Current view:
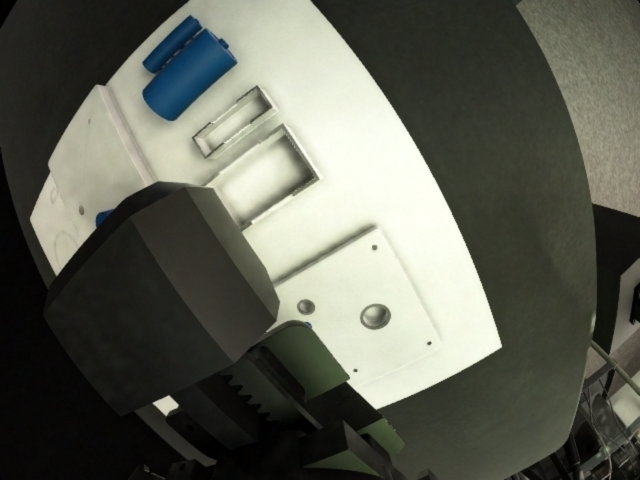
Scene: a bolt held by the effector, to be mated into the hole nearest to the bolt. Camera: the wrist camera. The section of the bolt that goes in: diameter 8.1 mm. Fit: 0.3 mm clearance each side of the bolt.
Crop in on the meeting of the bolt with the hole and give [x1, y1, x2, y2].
[260, 270, 360, 370]
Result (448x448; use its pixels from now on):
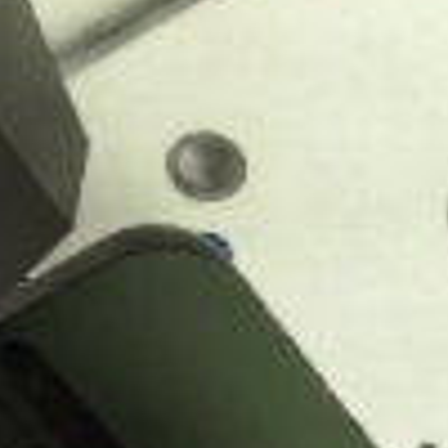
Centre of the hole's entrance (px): (206, 167)
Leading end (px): (205, 254)
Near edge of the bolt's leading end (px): (211, 231)
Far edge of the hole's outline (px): (201, 190)
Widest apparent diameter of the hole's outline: 57 px
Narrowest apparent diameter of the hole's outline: 48 px
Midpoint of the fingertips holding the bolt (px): (188, 334)
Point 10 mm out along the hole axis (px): (198, 200)
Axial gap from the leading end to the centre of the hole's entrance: 15.4 mm
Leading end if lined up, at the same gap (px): (193, 220)
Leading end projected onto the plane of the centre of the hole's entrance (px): (218, 199)
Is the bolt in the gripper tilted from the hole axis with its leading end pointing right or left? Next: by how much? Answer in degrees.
Unclear from this view: probably between 33.0 degrees left and 7.0 degrees right. I'd look again from closer, or from another side.
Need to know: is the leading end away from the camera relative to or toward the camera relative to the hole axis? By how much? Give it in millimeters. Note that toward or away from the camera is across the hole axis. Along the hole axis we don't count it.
5.4 mm away
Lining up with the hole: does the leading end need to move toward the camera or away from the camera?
Toward
